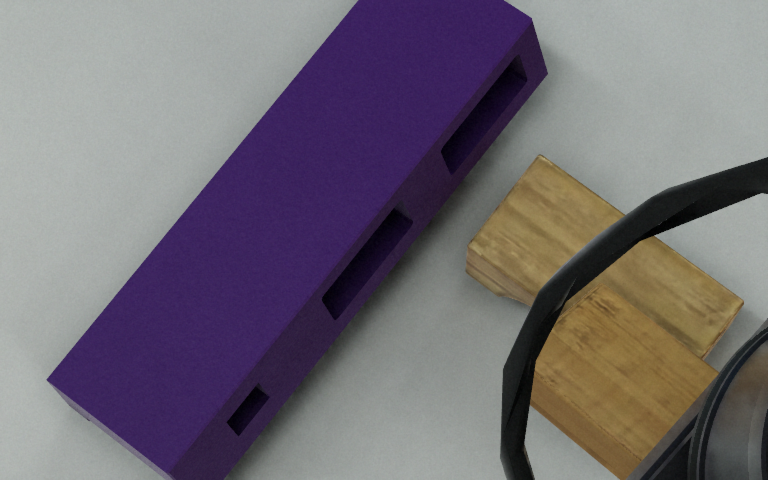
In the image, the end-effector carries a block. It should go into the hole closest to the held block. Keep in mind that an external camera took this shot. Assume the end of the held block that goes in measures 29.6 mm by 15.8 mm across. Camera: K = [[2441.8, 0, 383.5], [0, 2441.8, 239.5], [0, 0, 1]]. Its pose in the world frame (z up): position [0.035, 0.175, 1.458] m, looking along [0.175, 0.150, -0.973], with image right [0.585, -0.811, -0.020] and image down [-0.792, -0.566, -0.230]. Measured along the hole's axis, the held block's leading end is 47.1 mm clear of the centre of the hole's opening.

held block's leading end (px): [556, 335]
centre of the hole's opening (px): [368, 260]
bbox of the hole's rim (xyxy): [320, 198, 413, 321]
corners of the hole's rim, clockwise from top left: [401, 198], [413, 223], [335, 321], [320, 298]
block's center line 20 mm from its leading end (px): [620, 387]
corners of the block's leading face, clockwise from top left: [511, 355], [601, 278], [600, 316], [512, 393]
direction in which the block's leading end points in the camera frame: [-0.69, -0.56, 0.46]
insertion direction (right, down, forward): [-0.77, -0.54, 0.35]
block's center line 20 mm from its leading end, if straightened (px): [626, 384]
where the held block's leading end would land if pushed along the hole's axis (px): [399, 226]

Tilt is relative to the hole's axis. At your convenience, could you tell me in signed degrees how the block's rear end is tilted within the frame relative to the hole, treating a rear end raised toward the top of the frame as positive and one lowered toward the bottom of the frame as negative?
-4°

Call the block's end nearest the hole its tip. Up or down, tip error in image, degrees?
Up 4°

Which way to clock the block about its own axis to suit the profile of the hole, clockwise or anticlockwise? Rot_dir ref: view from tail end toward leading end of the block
anticlockwise

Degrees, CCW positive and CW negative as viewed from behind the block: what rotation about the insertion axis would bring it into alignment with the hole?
16°

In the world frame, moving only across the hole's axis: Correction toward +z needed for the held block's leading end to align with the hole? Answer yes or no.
yes

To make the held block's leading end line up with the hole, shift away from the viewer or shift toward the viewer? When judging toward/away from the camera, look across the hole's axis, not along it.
toward

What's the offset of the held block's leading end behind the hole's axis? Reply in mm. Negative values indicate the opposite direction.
3.9

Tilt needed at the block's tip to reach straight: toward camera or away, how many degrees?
Toward, 7°

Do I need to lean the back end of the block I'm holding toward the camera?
No.

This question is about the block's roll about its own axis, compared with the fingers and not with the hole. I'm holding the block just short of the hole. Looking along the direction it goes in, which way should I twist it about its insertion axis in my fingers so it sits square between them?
Counterclockwise

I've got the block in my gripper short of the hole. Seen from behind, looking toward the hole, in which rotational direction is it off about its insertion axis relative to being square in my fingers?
Clockwise

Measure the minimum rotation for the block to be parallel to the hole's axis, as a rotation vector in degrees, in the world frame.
[6, 1, 5]

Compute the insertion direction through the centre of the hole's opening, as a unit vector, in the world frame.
[0.04, 0.98, -0.21]

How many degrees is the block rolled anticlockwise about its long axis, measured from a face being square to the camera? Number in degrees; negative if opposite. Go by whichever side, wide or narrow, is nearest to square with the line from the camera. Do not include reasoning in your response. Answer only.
-26
